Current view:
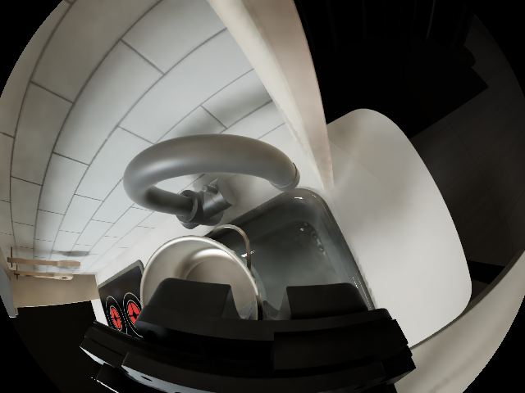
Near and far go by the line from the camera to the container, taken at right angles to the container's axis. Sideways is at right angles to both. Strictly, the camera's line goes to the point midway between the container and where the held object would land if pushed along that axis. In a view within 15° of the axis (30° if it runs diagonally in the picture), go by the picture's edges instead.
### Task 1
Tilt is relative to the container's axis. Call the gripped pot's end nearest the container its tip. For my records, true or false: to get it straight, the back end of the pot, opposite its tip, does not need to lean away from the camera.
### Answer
False
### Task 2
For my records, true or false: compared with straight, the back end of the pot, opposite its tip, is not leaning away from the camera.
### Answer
True
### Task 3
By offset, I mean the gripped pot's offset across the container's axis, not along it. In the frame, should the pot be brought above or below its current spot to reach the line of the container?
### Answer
Below
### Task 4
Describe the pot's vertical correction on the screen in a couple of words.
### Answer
Move it down
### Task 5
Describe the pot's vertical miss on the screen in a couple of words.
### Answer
Too far up
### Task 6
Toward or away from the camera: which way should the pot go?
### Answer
Toward the camera
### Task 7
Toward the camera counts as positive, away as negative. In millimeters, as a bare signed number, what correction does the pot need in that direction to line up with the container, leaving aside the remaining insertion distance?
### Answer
16.7
